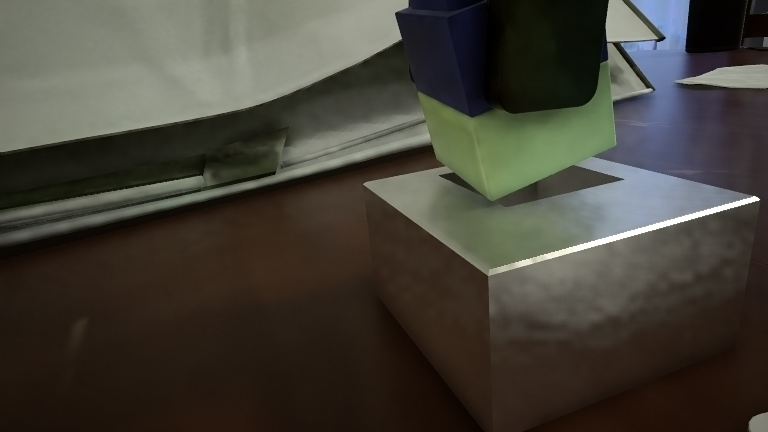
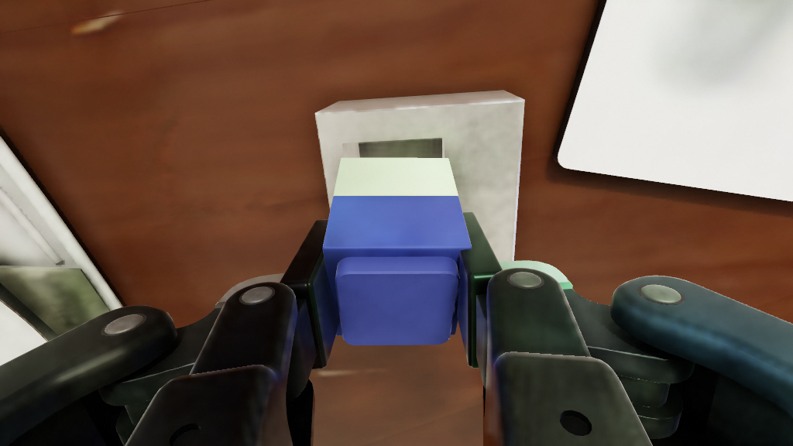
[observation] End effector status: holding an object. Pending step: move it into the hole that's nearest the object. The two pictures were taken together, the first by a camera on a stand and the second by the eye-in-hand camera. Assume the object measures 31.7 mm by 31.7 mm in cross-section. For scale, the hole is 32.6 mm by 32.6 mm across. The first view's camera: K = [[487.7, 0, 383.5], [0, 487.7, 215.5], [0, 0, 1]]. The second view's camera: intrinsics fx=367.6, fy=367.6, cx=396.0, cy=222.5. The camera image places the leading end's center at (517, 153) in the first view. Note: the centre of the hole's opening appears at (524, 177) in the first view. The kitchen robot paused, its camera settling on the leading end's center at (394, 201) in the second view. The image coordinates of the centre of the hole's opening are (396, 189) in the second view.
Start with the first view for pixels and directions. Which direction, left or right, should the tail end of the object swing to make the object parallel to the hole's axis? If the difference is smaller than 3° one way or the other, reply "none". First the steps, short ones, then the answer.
Leading end at (517, 153)
10 mm back along its center line: (510, 116)
If it were straight, that would be at (517, 112)
The difference has a component of 7.0 px left
At about 4.33 px/mm, that's 7.0 / 4.33 = 1.6 mm
Its tail end leans asin(1.6 / 10) = 9° that way, so its leading end points right
So: Right

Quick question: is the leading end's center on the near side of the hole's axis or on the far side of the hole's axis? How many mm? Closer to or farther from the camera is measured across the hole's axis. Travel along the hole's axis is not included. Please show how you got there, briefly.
The first view: leading end at (517, 153), hole at (524, 177)
The second view: leading end at (394, 201), hole at (396, 189)
Let g be the gap along the axis, d the offset away from the first view's camera, and s the offset to the right in the first view
s ≈ -1.6 mm
In the first view it looks 5.9 mm out along the axis: 0.96 g + 0.28 d = 5.9
In the second view it looks 0.4 mm across the axis (right is positive): -0.95 d + 0.3 s = 0.4
Solving: g = 6.4 mm, d = -0.9 mm
So: 0.9 mm to the near side

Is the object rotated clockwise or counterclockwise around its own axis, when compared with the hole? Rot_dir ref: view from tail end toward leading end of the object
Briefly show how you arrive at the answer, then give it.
Across its leading end, its midline runs from (460, 178) to (573, 129)
Matched to the hole, that would run from (463, 180) to (569, 127)
So it's rolled about 5° clockwise
So: Clockwise

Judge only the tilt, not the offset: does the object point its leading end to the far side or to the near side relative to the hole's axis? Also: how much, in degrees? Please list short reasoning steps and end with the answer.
Leading end at (517, 153)
10 mm back along its center line: (510, 116)
If it were straight, that would be at (517, 112)
The difference has a component of 1.5 px to the near side
At about 0.69 px/mm, that's 1.5 / 0.69 = 2.2 mm
Its tail end leans asin(2.2 / 10) = 13° that way, so its leading end points to the far side
So: 13° to the far side

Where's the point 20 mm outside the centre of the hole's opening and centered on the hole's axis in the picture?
(524, 96)

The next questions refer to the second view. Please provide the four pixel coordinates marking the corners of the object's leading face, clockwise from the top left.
(340, 157), (448, 157), (439, 238), (348, 238)

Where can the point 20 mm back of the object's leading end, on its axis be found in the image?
(395, 243)

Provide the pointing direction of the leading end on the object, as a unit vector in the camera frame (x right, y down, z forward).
[-0.02, -0.63, 0.78]

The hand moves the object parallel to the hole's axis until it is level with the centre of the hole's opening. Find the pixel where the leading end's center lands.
(396, 194)

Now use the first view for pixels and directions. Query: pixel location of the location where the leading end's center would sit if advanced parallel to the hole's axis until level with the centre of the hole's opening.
(518, 178)
